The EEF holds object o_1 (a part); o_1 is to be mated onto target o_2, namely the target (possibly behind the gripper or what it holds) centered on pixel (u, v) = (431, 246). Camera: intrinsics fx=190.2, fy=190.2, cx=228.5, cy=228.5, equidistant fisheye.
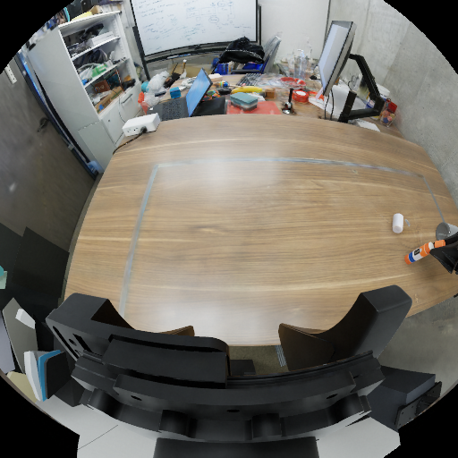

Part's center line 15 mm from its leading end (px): (441, 246)
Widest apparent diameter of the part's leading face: 12 px
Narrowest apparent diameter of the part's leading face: 3 px

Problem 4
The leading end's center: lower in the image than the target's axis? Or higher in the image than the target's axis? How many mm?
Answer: Can't tell exactly from this view: somewhere between 5 mm lower and 16 mm lower. A closer look or another angle would help.
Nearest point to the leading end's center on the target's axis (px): (435, 244)
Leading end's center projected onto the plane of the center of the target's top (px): (432, 248)

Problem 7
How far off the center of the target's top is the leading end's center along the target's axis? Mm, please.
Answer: Unclear from this far: roughly 0 to 56 mm. A closer look would settle it.
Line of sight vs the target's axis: 59 degrees

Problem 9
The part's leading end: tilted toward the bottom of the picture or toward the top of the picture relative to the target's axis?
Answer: Up
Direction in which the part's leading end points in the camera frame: [-0.14, 0.18, 0.97]
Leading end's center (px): (436, 246)
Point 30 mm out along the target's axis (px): (440, 241)
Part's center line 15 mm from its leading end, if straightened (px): (440, 244)

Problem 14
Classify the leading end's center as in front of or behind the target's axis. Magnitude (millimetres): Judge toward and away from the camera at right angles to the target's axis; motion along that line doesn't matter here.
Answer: Can't tell exactly from this view: probably between 6 mm in front and 16 mm behind. I'd look again from closer, or from another side.
